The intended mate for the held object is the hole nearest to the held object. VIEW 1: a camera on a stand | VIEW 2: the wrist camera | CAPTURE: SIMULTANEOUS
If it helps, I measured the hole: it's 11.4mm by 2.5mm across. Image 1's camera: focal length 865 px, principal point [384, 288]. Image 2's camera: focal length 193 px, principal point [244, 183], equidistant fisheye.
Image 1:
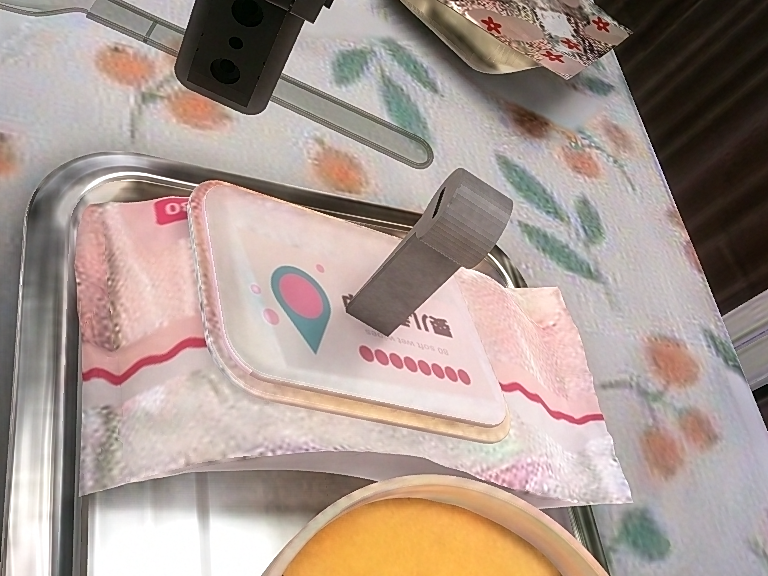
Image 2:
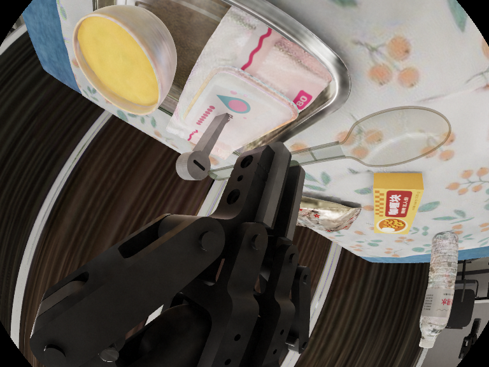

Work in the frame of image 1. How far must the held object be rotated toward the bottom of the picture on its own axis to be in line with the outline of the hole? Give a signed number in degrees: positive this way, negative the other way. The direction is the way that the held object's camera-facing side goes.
-2
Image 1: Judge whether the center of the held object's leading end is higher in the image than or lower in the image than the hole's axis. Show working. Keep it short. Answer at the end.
Leading end at [432, 159], hole at [438, 202]
Gap along the axis ≈ 6.3 mm
Pushed straight in, it lands at [453, 173]
Its miss has a component of 32.9 px toward the top of the picture
Scale that way ≈ 4.07 px/mm
Offset = 32.9 / 4.07 = 8.1 mm
Answer: Higher
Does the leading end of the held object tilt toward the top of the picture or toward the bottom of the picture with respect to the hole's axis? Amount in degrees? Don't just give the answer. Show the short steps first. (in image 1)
Leading end at [432, 159]
50 mm back along its center line: [243, 74]
If it were straight, that would be at [257, 46]
The difference has a component of 31.3 px toward the bottom of the picture
At about 4.27 px/mm, that's 31.3 / 4.27 = 7.3 mm
Its tail end leans asin(7.3 / 50) = 8° that way, so its leading end points toward the top of the picture
Answer: 8° up
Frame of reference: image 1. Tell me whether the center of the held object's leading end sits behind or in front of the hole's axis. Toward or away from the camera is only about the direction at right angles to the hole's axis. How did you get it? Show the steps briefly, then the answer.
Image 1: leading end at [432, 159], hole at [438, 202]
Image 2: leading end at [210, 176], hole at [199, 165]
Let g be the gap along the axis, d the offset away from image 1's camera, and s the offset downward in image 1
s ≈ -8.1 mm
In image 1 it looks 6.9 mm out along the axis: 0.98 g + 0.2 d = 6.9
In image 2 it looks 7.1 mm out along the axis: 0.59 g + 0.81 d = 7.1
Solving: g = 6.2 mm, d = 4.3 mm
Answer: Behind
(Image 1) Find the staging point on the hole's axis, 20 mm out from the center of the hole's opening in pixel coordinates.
[370, 159]
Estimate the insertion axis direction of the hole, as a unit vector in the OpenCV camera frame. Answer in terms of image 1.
[0.84, 0.51, 0.20]
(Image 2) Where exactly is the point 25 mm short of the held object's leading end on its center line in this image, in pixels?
[236, 170]
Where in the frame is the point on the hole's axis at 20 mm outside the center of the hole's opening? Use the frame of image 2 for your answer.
[218, 164]
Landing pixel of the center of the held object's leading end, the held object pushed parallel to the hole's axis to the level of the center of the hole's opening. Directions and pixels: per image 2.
[204, 176]
